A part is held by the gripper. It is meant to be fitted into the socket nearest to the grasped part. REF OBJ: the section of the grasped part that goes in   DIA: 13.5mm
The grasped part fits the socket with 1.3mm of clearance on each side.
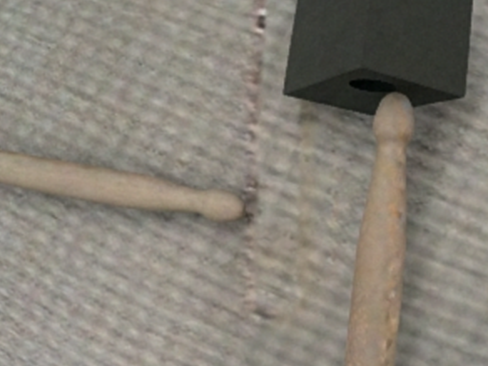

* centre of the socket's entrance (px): (372, 86)
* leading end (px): (397, 94)
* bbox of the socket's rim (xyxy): [348, 79, 397, 92]
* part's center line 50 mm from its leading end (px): (382, 243)
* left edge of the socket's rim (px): (348, 83)
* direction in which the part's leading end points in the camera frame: [0.10, -0.98, 0.18]
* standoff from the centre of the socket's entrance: 1.3 mm
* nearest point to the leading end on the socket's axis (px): (372, 89)
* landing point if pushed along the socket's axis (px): (397, 90)
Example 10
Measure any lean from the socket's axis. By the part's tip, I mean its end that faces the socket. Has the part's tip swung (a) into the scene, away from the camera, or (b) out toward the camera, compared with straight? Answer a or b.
a
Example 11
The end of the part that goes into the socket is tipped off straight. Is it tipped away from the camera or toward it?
away
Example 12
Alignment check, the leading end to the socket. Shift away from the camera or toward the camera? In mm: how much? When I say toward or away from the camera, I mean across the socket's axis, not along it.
Can't tell exactly from this view: probably between 7.0 mm toward and 3.0 mm away. I'd look again from closer, or from another side.
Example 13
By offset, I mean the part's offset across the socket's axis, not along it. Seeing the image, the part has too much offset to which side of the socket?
The right
